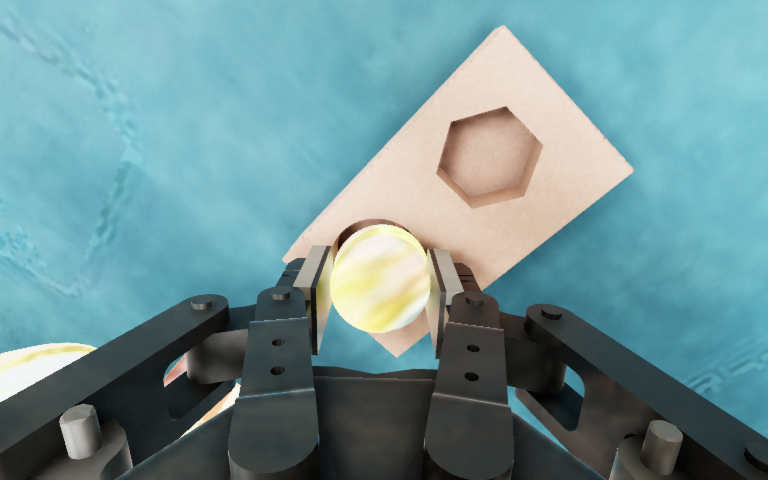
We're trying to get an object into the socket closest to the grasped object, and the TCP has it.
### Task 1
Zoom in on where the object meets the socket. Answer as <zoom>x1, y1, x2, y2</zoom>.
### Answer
<zoom>290, 150, 470, 330</zoom>
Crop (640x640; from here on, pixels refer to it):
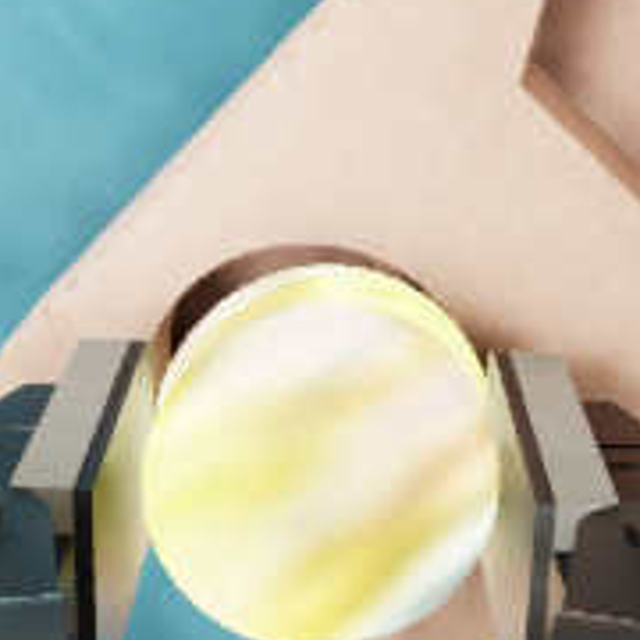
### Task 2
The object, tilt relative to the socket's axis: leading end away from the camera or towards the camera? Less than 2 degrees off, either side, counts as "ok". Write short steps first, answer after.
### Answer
Leading end at (321, 427)
20 mm back along its center line: (317, 478)
If it were straight, that would be at (293, 524)
The difference has a component of 47.2 px towards the camera
At about 9.28 px/mm, that's 47.2 / 9.28 = 5.1 mm
Its rear end leans asin(5.1 / 20) = 15° that way, so its leading end points away from the camera
Final answer: away
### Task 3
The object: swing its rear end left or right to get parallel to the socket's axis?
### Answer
left
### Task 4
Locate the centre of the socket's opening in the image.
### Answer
(307, 402)
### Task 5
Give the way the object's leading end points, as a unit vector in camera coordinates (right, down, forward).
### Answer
[0.01, -0.17, 0.99]
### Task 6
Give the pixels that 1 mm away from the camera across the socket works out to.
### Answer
8.3
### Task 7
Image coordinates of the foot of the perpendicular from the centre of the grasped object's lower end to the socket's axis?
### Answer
(302, 419)
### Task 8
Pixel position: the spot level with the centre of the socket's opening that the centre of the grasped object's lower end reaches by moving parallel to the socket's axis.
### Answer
(326, 410)
